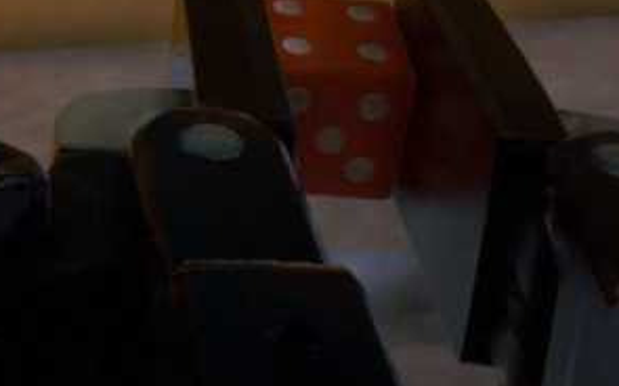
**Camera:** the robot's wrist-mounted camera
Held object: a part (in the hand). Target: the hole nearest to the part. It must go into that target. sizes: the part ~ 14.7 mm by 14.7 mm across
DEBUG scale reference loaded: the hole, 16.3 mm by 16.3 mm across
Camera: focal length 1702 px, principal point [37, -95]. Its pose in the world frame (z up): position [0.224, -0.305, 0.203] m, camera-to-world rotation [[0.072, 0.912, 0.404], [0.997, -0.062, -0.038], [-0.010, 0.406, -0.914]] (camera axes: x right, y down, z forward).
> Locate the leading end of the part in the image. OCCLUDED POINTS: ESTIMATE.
[307, 155]
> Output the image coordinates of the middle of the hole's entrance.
[389, 296]
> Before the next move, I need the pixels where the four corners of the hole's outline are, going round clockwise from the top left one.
[300, 254], [452, 246], [486, 343], [322, 351]
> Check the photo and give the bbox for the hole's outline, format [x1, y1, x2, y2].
[300, 246, 486, 351]
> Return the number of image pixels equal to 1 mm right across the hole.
9.8
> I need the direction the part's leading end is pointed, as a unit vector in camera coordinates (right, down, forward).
[-0.08, 0.89, 0.45]
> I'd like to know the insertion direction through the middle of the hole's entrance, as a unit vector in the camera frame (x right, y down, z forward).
[0.07, 0.91, 0.40]
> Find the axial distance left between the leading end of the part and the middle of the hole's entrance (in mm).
16.7
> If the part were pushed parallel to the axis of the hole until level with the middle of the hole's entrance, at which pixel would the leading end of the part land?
[308, 291]
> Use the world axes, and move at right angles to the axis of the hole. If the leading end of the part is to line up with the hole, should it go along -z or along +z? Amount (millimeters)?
1.7 mm +z
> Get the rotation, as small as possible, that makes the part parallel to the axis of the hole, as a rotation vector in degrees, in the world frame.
[0, -3, 9]
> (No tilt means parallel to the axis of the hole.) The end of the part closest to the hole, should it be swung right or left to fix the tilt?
It should be swung right.
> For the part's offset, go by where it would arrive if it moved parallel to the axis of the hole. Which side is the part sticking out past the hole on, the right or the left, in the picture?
left
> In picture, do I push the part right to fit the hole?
Yes
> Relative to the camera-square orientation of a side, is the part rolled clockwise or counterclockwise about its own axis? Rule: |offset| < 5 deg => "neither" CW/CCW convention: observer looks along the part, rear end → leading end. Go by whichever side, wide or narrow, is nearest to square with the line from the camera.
counterclockwise
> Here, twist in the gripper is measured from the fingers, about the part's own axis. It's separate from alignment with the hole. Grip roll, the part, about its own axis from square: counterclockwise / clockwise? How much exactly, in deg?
0 deg
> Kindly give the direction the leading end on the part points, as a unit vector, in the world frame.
[0.99, -0.16, -0.05]
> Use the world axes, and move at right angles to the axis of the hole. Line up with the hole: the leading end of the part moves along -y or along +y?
+y
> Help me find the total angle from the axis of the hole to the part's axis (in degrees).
9
